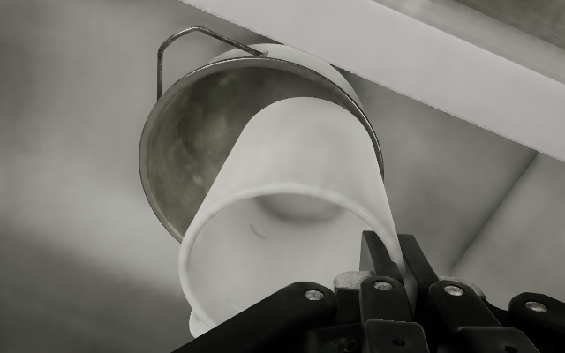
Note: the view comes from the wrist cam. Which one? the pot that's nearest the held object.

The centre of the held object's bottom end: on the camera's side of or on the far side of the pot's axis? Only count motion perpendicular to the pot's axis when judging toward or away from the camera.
camera's side
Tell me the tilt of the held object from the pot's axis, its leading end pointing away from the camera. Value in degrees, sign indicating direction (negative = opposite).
-1
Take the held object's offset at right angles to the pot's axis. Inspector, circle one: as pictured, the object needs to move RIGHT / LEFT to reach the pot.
Left
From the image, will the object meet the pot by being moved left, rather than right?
Yes
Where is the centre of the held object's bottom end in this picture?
(304, 162)
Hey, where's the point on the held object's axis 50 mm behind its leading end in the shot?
(296, 223)
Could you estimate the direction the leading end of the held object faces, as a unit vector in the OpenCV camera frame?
[0.10, -0.48, 0.87]
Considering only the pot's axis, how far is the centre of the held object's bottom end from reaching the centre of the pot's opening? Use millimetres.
4 mm
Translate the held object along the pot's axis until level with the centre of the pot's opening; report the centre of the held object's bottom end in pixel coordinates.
(305, 158)
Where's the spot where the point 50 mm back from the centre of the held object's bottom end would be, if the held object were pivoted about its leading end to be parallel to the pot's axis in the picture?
(296, 222)
